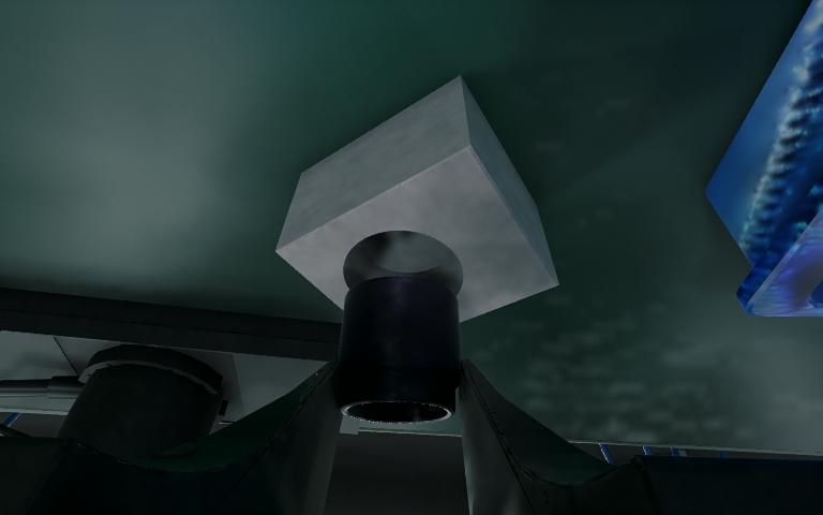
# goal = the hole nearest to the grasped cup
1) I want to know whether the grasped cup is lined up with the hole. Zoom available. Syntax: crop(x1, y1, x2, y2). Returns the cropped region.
crop(260, 190, 530, 460)
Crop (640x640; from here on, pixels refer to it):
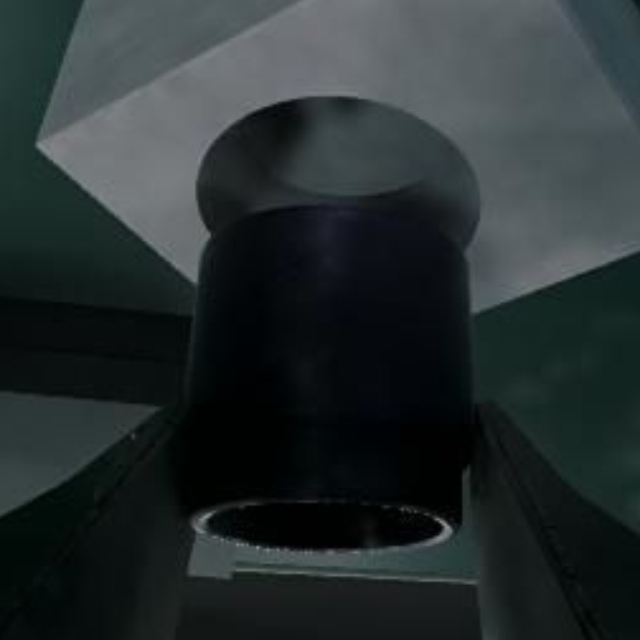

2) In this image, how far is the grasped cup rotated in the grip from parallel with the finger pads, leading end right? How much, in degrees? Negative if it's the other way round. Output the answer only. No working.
-1

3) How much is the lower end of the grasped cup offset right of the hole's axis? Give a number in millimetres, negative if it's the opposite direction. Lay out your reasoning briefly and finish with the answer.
Leading end at [335, 262], hole at [338, 205]
Gap along the axis ≈ 5.4 mm
Pushed straight in, it lands at [336, 234]
Its miss has a component of 0.8 px left
Scale that way ≈ 7.08 px/mm
Offset = 0.8 / 7.08 = 0.1 mm
So: -0.1

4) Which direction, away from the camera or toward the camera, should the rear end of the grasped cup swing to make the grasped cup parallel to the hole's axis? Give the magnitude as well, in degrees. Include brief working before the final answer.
Leading end at [335, 262]
30 mm back along its center line: [329, 480]
If it were straight, that would be at [327, 452]
The difference has a component of 36.9 px away from the camera
At about 4.32 px/mm, that's 36.9 / 4.32 = 8.5 mm
Its rear end leans asin(8.5 / 30) = 16° that way, so its leading end points toward the camera
So: toward, 16°

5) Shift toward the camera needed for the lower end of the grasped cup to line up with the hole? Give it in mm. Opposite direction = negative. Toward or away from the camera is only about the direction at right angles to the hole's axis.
+5.8

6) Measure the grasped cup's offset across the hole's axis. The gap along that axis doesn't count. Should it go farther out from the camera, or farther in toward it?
Farther in toward the camera, 5.8 mm.

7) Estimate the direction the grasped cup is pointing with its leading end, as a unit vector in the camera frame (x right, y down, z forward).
[0.02, -0.87, 0.50]

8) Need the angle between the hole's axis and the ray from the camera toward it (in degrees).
46°

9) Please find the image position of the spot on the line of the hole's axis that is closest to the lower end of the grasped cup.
[337, 234]

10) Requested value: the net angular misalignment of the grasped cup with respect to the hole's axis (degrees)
17°
